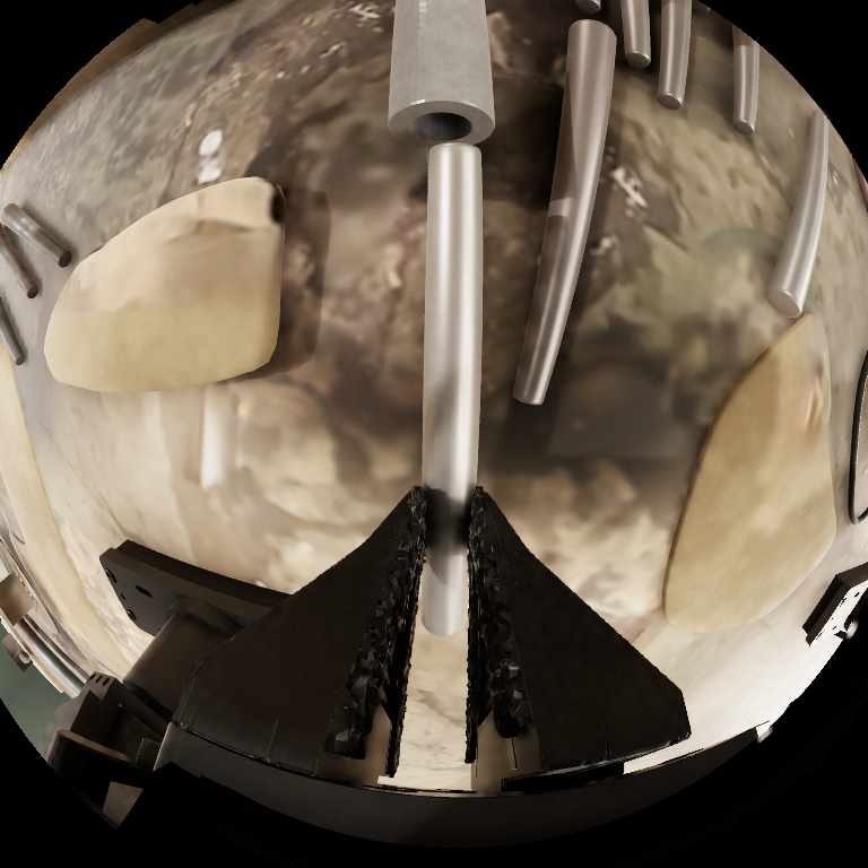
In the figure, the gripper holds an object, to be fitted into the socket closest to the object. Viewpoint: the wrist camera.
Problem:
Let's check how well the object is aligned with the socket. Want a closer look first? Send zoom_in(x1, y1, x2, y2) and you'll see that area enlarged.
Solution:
zoom_in(270, 20, 570, 320)
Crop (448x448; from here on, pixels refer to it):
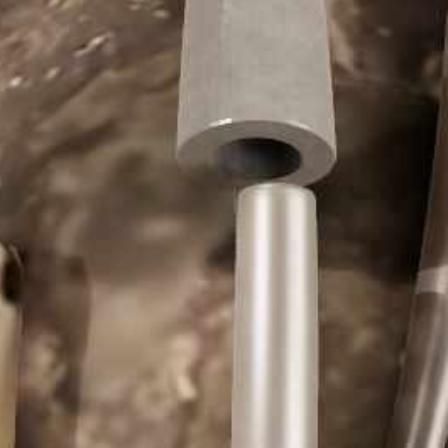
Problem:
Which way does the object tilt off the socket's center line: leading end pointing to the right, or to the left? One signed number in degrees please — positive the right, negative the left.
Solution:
0
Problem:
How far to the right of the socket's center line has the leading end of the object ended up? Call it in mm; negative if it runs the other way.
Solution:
+2.8
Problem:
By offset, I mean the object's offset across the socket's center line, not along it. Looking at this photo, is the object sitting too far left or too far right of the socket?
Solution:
It's sitting too far right.
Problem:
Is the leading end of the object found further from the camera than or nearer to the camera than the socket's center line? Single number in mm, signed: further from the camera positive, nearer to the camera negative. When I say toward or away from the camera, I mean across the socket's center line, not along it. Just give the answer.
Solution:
-2.1
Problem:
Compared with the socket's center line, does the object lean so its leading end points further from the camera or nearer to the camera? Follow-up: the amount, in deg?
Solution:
Nearer, 11 deg
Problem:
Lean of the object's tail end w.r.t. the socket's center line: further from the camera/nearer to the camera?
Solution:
Further
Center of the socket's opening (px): [256, 160]
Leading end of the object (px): [276, 191]
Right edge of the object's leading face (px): [315, 193]
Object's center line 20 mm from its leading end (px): [276, 326]
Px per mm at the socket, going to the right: 7.1
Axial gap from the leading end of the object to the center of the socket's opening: 6.8 mm
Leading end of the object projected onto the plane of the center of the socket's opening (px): [276, 153]
